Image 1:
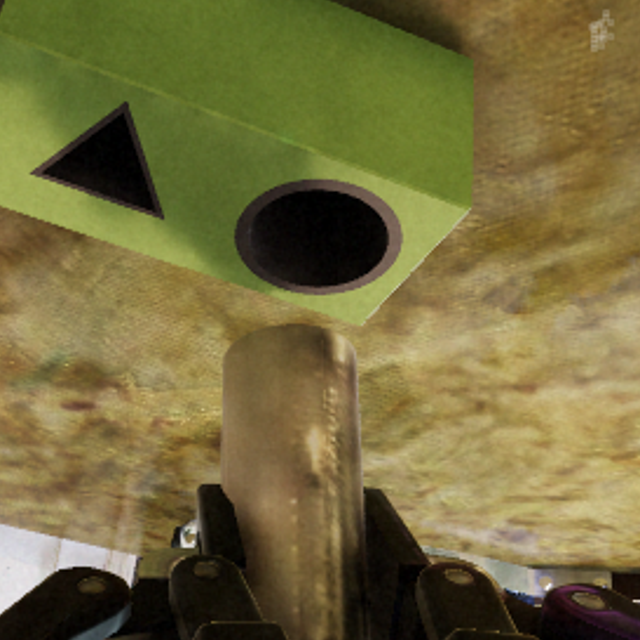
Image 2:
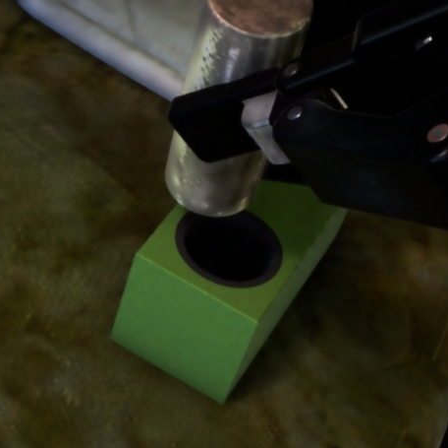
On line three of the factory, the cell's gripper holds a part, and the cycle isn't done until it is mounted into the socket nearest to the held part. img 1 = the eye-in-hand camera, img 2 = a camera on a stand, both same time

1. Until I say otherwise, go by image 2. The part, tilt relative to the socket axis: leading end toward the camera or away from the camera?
Away

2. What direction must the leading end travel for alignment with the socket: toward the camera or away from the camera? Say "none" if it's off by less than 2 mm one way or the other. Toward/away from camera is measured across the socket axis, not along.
none

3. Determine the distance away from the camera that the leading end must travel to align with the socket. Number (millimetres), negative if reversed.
-1.3

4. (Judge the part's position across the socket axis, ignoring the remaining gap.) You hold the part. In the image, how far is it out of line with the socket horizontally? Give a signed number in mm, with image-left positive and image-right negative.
+12.7 mm

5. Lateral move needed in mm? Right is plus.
12.7 mm

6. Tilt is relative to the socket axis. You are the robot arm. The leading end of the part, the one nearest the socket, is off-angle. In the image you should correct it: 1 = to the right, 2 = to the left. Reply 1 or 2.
2

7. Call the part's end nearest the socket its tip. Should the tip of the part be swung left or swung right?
It should be swung left.
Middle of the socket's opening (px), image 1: [316, 242]
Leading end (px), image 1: [288, 358]
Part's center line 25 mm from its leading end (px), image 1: [290, 460]
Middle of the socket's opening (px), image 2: [229, 245]
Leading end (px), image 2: [210, 180]
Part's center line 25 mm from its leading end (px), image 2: [224, 128]
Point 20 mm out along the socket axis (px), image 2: [245, 203]
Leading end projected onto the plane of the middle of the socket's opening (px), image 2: [193, 229]
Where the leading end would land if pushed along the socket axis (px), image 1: [298, 277]

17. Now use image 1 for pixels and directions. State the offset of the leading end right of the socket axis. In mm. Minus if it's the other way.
-3.1

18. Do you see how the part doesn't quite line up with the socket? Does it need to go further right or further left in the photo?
It needs to go further right.
